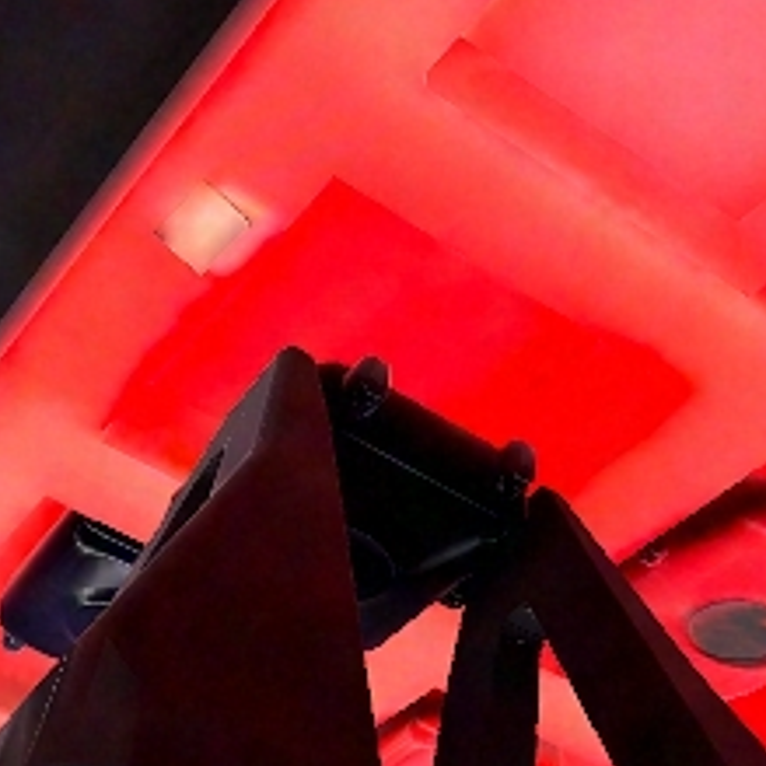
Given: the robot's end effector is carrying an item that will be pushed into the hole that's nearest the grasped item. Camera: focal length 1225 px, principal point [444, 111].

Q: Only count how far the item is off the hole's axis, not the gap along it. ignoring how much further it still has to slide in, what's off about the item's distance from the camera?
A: it's too far
